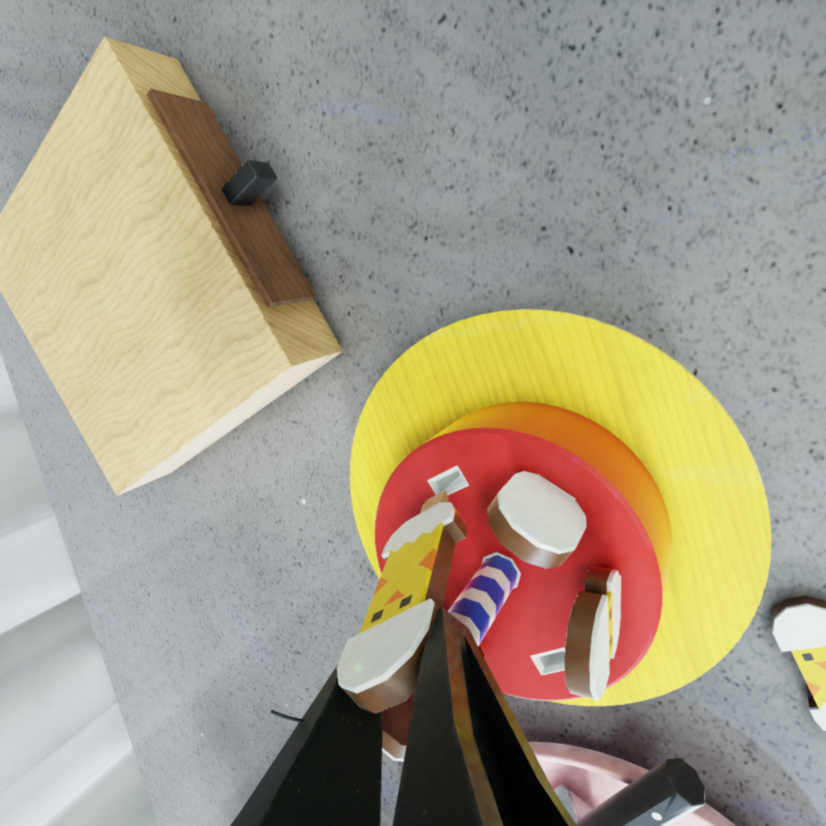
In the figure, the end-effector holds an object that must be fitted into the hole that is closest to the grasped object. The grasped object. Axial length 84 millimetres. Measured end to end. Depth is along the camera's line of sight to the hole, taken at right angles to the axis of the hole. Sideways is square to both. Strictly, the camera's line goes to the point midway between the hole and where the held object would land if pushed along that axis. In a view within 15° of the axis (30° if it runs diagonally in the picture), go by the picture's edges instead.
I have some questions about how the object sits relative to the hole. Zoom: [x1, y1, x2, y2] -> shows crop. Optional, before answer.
[390, 440, 510, 560]
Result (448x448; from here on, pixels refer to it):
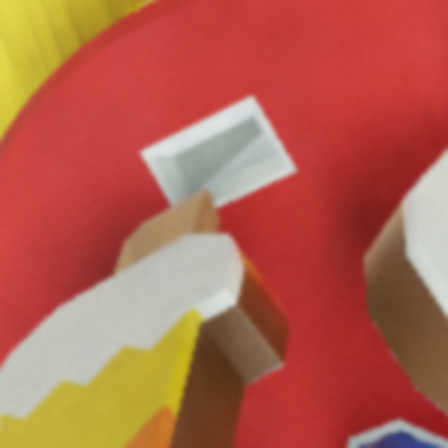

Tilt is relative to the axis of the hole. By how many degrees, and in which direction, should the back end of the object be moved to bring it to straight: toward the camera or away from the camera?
8°, away from the camera

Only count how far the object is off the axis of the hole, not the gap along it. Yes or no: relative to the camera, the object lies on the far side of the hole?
Yes

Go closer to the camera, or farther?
Closer.

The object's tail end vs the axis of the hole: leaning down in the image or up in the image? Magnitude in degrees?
16° down

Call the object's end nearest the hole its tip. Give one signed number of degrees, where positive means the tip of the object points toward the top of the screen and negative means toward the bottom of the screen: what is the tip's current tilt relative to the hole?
16

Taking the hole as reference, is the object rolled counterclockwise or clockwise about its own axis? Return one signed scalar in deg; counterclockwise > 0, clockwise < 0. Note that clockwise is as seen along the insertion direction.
1

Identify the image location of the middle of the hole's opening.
(217, 160)

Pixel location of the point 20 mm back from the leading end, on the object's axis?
(142, 330)

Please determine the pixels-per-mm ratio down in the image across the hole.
10.8

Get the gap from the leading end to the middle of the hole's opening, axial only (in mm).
6.6

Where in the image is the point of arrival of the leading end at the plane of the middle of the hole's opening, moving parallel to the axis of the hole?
(207, 184)
